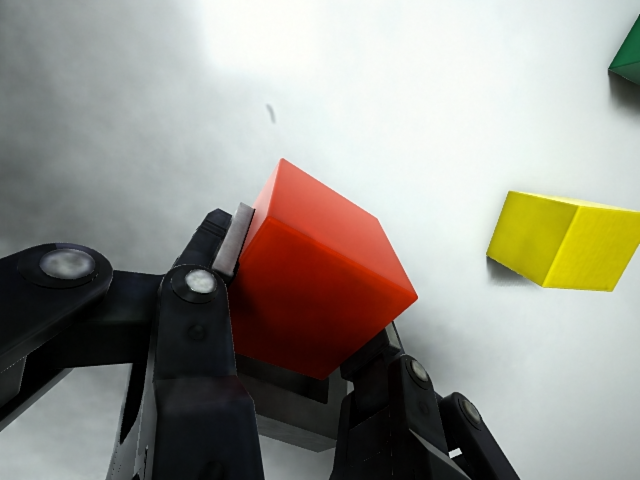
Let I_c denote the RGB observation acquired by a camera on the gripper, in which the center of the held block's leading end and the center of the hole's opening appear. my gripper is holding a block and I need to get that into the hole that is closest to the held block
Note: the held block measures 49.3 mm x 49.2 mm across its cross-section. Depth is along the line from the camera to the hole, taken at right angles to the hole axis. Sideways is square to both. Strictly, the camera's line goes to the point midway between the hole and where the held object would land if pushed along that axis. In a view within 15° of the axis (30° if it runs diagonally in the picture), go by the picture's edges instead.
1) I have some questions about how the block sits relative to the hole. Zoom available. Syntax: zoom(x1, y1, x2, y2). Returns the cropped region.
zoom(30, 120, 380, 470)
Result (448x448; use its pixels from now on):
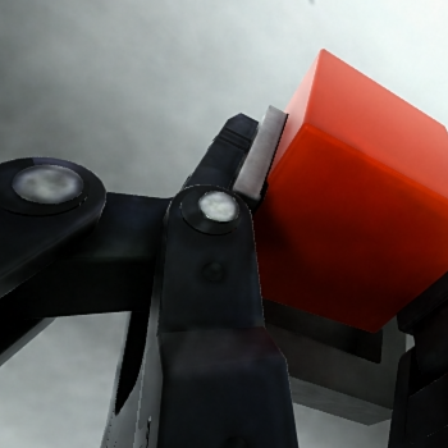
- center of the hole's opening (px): [325, 261]
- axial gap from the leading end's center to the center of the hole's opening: 7 mm

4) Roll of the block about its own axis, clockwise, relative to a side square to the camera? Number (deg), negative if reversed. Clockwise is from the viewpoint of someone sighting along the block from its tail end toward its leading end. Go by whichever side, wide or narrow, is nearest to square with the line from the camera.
-23

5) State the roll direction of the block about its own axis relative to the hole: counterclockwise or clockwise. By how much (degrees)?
5 degrees counterclockwise

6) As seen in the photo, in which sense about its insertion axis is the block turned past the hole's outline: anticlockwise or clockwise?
anticlockwise
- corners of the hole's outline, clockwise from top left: [282, 178], [390, 233], [380, 365], [222, 306]
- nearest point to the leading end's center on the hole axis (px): [335, 251]
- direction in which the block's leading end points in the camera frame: [-0.56, 0.71, 0.42]
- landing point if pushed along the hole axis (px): [297, 250]

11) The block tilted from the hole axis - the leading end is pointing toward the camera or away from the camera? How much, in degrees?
10 degrees toward
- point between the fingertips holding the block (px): [345, 172]
